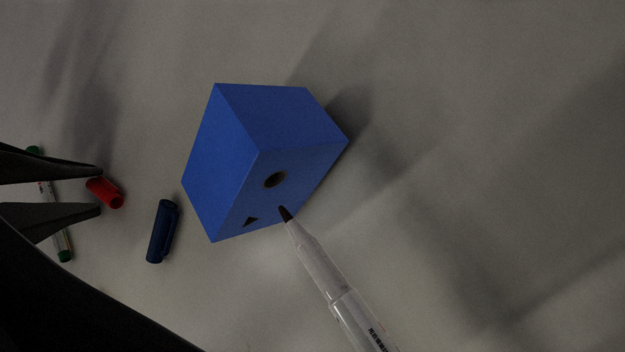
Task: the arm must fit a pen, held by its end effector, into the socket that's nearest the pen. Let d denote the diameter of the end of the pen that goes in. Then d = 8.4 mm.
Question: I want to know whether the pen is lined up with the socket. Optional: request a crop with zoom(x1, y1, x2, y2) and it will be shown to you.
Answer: zoom(230, 140, 380, 290)
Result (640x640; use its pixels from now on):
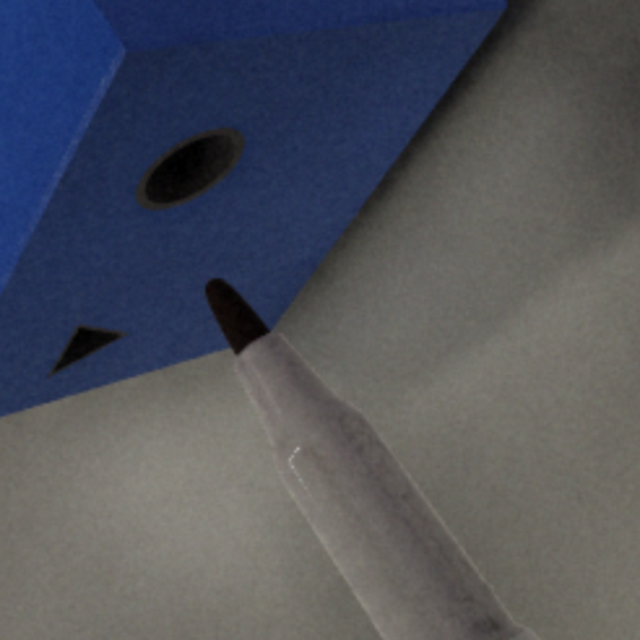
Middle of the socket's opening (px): (190, 169)
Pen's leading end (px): (210, 281)
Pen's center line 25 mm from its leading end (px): (387, 540)
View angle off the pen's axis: 71°
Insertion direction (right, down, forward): [-0.53, -0.75, 0.40]
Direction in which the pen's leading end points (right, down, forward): [-0.57, -0.75, 0.34]
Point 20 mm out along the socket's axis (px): (309, 352)
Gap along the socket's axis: 12 mm
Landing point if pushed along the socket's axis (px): (141, 171)
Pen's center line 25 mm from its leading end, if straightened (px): (376, 544)
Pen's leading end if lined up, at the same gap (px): (259, 275)
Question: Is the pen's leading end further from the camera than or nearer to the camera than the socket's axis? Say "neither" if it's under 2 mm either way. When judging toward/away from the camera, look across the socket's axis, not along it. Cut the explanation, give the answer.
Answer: Nearer
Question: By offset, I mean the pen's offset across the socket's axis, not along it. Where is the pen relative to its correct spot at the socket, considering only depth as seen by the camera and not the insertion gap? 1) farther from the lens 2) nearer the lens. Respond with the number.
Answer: 2
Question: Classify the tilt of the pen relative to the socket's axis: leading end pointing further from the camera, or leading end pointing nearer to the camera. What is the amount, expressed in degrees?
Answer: Nearer, 4°
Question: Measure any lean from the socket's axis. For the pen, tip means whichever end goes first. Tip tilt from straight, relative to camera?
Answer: 4° toward the camera.
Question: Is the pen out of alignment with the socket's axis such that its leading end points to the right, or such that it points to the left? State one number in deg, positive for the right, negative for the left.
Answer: -2
